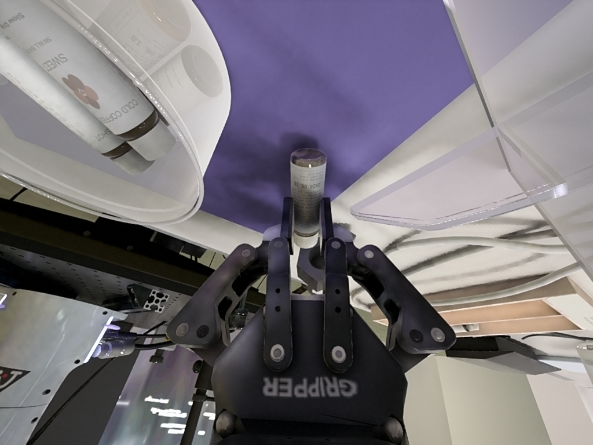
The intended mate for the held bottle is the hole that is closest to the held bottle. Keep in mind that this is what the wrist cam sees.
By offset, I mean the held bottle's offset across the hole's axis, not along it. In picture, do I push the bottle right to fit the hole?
Yes
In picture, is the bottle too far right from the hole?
No
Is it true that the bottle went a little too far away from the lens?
Yes
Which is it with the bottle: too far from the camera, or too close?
Too far from the camera, 3 mm.
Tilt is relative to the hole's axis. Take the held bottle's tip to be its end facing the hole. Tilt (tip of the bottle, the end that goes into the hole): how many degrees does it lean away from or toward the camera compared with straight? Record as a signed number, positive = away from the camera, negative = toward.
-17°
